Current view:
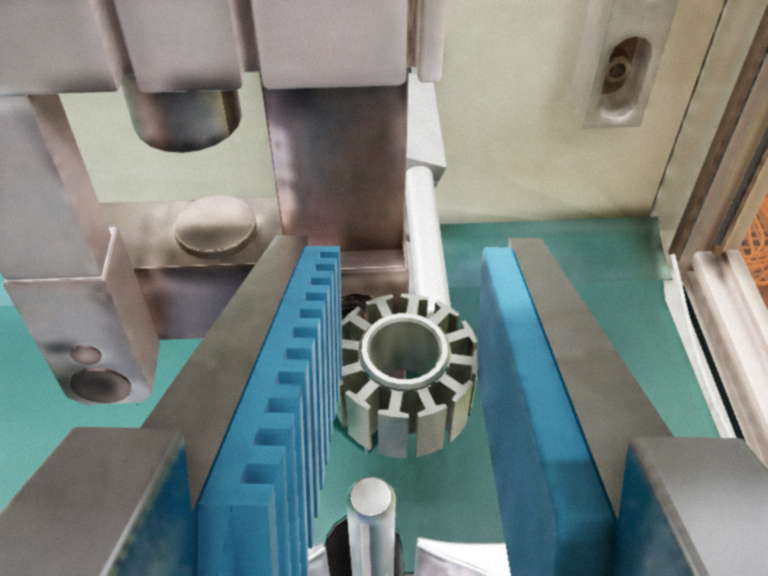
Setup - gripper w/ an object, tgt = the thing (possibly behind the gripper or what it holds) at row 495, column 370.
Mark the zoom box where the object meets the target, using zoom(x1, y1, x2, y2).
zoom(270, 280, 530, 540)
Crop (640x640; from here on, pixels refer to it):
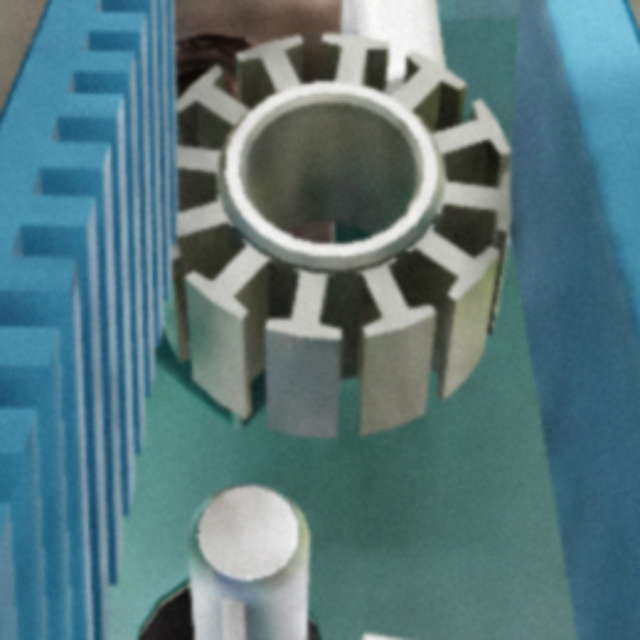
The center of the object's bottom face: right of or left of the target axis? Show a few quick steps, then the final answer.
Bottom at x=327, y=292, target at x=248, y=530
Gap along the axis ≈ 23.2 mm
Pushed straight on, it lands at x=320, y=499
Its miss has a component of 72.0 px right
Scale that way ≈ 16.52 px/mm
Offset = 72.0 / 16.52 = 4.4 mm
So: right
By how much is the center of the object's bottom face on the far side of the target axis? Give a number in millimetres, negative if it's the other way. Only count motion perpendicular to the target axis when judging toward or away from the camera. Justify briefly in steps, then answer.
Bottom at x=327, y=292, target at x=248, y=530
Gap along the axis ≈ 23.2 mm
Pushed straight on, it lands at x=320, y=499
Its miss has a component of 31.5 px away from the camera
Scale that way ≈ 15.31 px/mm
Offset = 31.5 / 15.31 = 2.1 mm
So: 2.1
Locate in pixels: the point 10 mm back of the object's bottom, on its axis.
x=330, y=183
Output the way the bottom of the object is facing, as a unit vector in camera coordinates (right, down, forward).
[0.00, 0.63, 0.78]
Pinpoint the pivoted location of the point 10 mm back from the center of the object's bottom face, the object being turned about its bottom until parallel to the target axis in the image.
x=331, y=178
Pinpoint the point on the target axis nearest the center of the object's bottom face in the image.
x=242, y=326
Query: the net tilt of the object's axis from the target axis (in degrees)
1°
